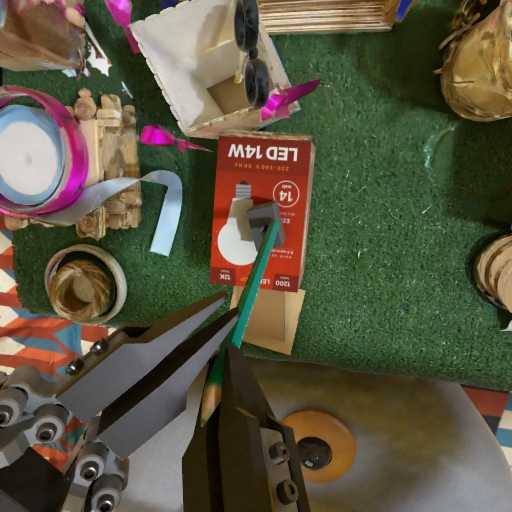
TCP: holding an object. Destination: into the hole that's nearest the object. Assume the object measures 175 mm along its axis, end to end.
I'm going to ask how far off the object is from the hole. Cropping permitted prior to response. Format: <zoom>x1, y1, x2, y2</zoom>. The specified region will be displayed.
<zoom>210, 160, 310, 260</zoom>
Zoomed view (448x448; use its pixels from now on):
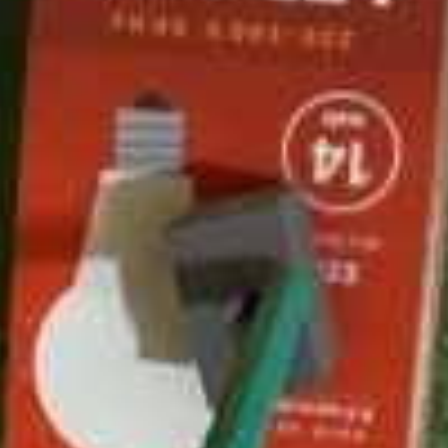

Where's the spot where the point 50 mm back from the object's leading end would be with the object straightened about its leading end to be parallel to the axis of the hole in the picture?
[236, 358]

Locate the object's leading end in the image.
[288, 290]

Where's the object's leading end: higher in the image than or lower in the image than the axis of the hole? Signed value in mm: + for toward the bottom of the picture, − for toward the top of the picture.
-6.8

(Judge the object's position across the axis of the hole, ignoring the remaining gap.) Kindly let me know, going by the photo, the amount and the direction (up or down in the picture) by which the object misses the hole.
Up, 6.8 mm

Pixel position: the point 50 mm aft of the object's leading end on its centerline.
[239, 424]

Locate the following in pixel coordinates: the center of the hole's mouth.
[252, 322]

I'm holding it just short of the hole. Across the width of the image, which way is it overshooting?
To the right.

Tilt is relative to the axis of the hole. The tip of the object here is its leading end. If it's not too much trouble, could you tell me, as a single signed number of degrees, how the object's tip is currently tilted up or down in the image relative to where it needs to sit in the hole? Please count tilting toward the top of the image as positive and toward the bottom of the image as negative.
+10°

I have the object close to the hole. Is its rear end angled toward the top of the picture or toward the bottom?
Bottom

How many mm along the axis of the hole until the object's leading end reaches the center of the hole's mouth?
Hard to tell from nearly end-on: about 0 to 25 mm. A side view would help.

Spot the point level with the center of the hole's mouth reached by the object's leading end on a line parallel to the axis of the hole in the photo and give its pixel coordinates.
[294, 282]

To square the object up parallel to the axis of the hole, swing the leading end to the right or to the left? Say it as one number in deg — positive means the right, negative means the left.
0

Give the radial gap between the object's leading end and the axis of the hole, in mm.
9.6 mm
